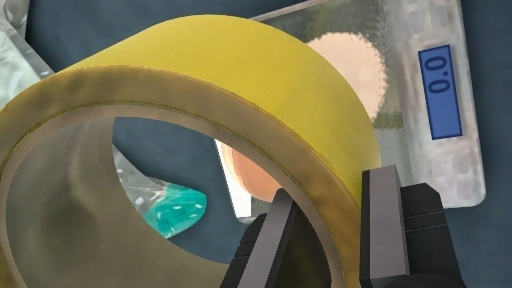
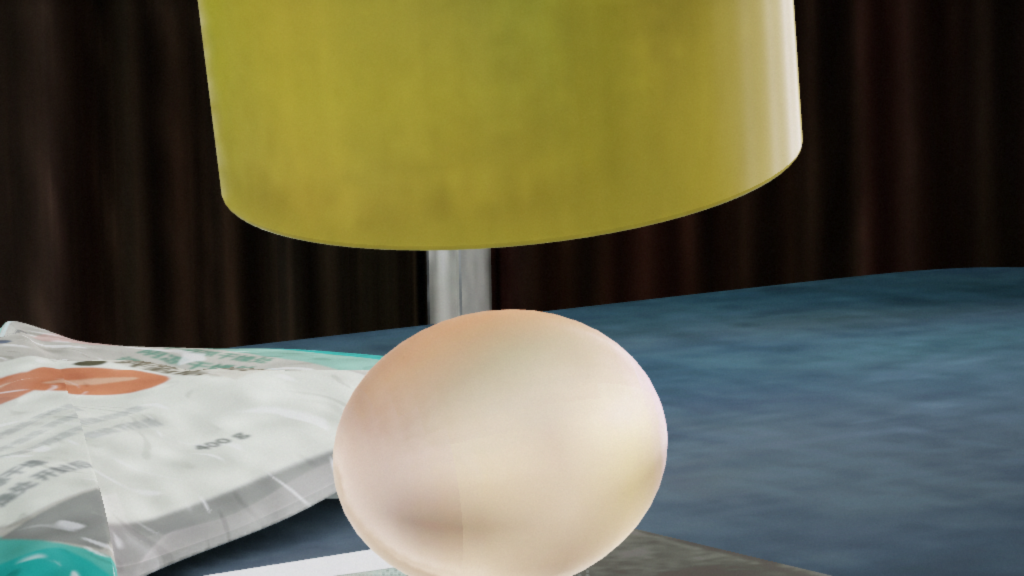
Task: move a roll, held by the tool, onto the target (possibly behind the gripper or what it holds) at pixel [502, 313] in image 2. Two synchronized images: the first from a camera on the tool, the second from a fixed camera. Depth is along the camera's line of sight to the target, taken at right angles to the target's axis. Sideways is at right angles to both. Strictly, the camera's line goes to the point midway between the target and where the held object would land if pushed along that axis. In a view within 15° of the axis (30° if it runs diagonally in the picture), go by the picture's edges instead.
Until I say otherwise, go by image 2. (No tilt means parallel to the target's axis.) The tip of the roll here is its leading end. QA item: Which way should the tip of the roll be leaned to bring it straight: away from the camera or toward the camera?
The tip should be leaned 11° toward the camera.
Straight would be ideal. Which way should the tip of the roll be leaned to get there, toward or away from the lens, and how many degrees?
Toward the lens, 11°
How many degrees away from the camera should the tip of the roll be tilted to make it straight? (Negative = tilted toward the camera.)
-11°
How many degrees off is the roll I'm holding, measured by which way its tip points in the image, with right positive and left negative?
3°
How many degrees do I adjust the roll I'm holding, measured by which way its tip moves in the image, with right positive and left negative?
-3°
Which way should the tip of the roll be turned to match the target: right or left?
Left
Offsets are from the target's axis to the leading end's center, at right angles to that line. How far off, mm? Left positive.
-2.5 mm
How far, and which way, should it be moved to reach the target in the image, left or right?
2.5 mm left
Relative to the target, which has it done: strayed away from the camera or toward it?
away
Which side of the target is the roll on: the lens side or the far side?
the far side
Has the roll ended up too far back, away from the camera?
Yes
